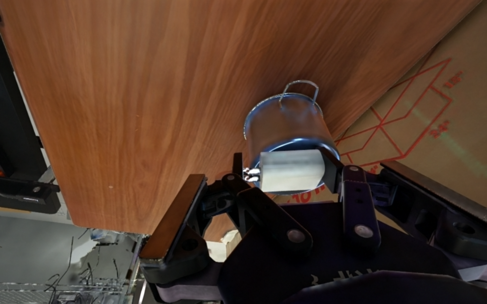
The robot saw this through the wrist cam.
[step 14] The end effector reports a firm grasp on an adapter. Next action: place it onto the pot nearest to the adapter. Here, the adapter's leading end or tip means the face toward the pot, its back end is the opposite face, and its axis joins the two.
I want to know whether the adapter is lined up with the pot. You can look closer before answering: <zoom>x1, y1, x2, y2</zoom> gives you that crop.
<zoom>190, 40, 380, 230</zoom>
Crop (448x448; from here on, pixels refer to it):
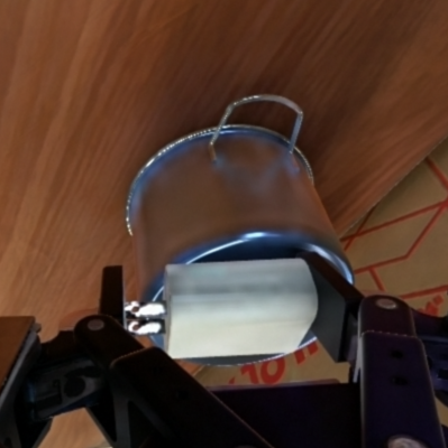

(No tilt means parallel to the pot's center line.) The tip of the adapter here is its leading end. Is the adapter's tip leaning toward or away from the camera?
It's leaning toward the camera.

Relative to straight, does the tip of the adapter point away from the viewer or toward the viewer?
toward

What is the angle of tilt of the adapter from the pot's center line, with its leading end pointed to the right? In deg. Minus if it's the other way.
2

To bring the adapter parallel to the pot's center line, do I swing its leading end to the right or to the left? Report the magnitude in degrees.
Left, 2°

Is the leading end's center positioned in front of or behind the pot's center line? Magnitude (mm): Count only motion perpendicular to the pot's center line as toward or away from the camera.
In front, 27.0 mm

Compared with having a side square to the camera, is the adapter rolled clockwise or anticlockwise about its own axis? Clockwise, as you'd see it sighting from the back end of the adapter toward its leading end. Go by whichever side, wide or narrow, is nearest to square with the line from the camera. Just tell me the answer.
Clockwise

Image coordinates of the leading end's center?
(226, 283)

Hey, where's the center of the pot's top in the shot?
(248, 314)

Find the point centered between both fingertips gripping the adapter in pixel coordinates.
(204, 275)

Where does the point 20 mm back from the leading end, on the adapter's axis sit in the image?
(236, 330)

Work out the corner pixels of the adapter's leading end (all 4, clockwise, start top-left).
(165, 261), (300, 254), (278, 302), (161, 308)

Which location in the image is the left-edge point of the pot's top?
(149, 336)

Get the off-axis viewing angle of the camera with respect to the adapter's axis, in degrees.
57°

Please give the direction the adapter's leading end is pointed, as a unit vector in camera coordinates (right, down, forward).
[-0.04, -0.80, 0.60]

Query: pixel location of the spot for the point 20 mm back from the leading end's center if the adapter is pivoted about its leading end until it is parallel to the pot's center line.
(237, 327)

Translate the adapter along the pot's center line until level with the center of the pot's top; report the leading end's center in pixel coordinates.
(224, 277)
